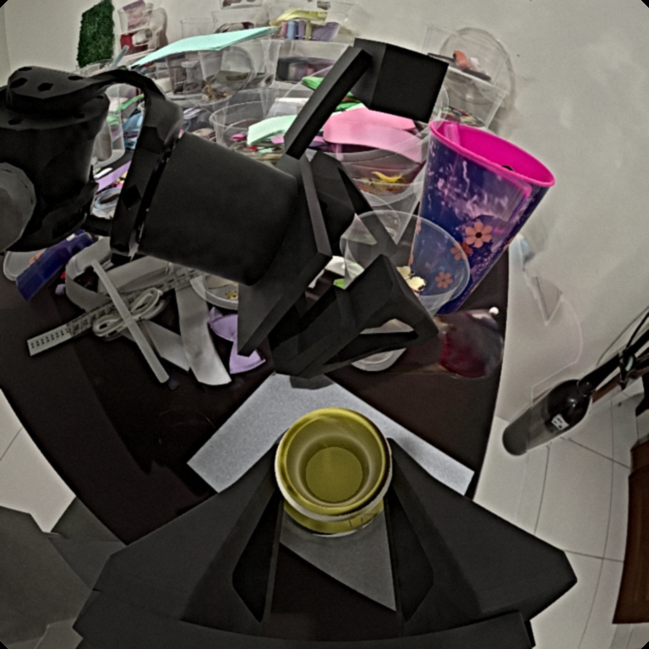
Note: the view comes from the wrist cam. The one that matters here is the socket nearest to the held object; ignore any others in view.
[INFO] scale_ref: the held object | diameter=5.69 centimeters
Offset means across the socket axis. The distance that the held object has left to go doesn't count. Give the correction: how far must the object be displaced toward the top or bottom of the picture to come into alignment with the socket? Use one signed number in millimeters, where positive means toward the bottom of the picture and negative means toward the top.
+1 mm
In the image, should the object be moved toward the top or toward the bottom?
Bottom
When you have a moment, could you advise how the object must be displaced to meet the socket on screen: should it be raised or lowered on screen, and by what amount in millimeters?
Lowered, 1 mm
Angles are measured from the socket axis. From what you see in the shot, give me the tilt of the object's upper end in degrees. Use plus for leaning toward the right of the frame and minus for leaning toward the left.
-9°
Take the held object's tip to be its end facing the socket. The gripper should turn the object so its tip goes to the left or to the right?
So the tip goes to the left.
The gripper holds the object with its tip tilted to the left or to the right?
The tip is tilted to the right.
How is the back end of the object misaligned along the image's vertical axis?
Tilted down
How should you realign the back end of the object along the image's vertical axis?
Tilt it up
